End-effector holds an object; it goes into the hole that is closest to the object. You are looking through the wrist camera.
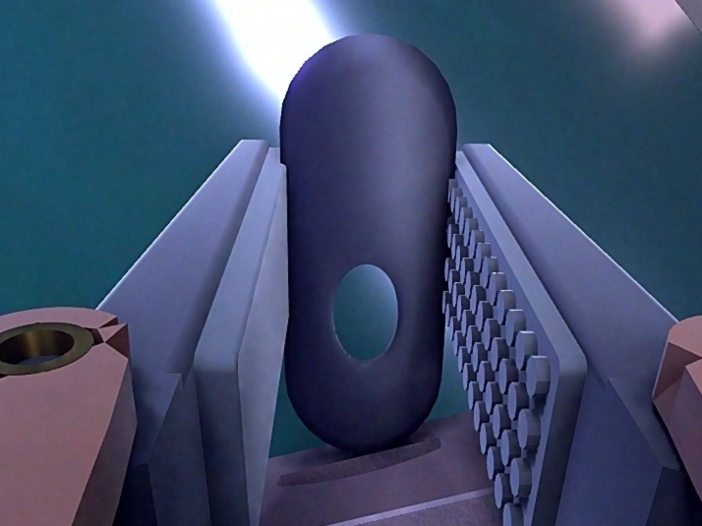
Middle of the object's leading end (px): [362, 446]
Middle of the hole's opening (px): [359, 465]
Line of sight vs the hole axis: 72.4 degrees
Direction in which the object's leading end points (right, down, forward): [-0.02, 0.95, 0.32]
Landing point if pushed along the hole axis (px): [364, 453]
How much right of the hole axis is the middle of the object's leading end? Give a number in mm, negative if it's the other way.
1.1
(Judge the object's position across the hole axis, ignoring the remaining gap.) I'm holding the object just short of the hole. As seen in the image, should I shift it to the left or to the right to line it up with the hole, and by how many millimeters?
To the left, 1.1 mm
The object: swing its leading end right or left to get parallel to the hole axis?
Right
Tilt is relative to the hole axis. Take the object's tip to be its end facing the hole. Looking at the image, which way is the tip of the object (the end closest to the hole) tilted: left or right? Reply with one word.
left
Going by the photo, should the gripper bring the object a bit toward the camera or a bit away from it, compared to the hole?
A bit toward the camera, 5.2 mm.
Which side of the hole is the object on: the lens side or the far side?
the far side
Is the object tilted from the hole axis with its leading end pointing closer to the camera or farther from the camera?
Farther
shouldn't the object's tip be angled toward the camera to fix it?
yes
